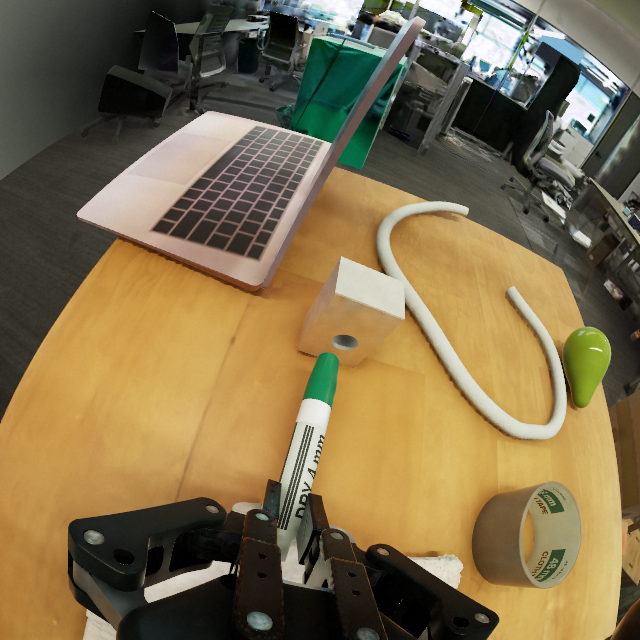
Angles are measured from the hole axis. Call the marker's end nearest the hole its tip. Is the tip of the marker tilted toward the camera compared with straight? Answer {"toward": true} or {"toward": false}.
{"toward": false}

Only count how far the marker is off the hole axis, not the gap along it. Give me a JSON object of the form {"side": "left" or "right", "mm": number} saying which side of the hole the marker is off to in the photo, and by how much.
{"side": "left", "mm": 8.5}

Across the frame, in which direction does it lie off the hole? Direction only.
left

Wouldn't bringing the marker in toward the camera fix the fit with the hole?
No

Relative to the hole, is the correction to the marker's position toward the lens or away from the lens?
Away from the lens

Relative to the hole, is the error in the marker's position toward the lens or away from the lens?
Toward the lens

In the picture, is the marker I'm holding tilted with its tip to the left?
No

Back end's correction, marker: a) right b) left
a
